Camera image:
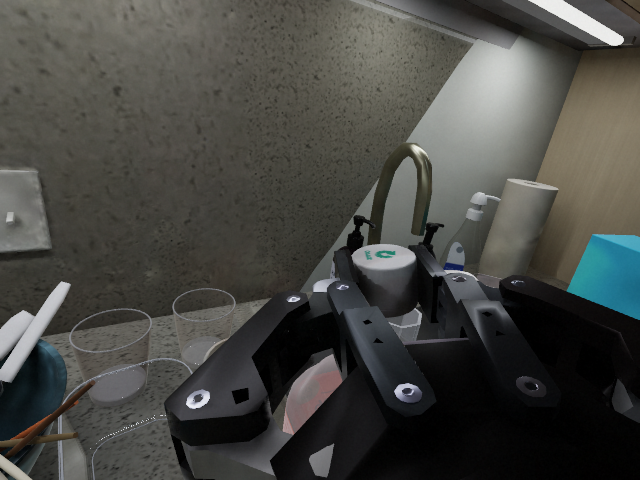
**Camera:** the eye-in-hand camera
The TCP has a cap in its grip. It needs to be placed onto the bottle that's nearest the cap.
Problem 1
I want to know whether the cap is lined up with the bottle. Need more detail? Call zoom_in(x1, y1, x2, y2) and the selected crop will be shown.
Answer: zoom_in(300, 240, 440, 380)
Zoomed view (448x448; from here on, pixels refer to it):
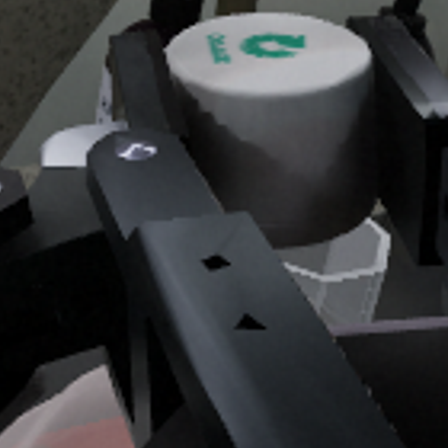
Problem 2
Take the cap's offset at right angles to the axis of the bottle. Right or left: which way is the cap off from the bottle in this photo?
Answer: It's off to the left.
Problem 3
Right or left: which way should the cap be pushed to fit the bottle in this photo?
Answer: It should be pushed to the right.
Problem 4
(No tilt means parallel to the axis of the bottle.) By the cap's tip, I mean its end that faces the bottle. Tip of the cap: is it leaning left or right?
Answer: Right.
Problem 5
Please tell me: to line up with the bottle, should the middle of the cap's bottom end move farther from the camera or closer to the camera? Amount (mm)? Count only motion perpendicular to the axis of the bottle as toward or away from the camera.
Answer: Farther, 3 mm
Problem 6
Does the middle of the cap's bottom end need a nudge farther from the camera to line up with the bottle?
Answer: Yes
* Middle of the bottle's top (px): (306, 228)
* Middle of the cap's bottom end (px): (266, 188)
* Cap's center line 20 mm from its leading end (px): (267, 69)
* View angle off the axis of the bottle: 60 degrees
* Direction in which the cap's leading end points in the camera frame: [0.06, 0.93, 0.36]
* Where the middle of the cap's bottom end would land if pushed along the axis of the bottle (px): (257, 226)
